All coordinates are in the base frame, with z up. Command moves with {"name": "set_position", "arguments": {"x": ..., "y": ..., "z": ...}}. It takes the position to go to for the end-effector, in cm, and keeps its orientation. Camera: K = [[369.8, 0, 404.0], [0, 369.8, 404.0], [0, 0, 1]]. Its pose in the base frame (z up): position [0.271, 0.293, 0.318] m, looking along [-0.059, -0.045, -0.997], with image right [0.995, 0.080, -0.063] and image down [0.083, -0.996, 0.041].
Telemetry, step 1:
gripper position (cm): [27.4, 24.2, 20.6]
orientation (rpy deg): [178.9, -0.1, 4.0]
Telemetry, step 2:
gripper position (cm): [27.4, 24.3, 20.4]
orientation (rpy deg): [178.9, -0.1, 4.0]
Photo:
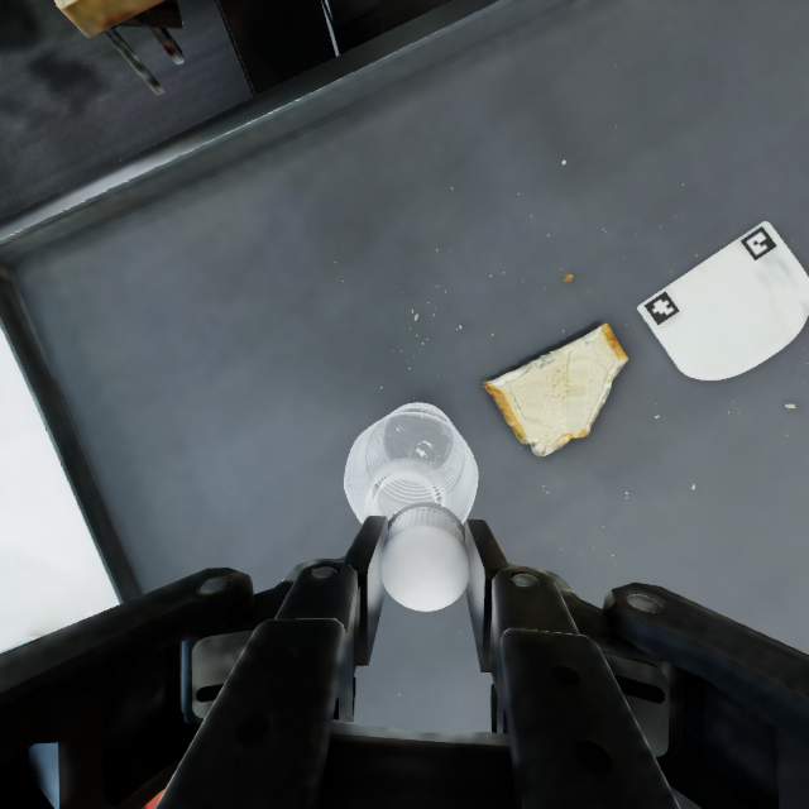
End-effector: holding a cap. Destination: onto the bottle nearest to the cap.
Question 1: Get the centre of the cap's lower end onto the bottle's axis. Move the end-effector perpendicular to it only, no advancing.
{"name": "set_position", "arguments": {"x": 26.6, "y": 25.1, "z": 20.4}}
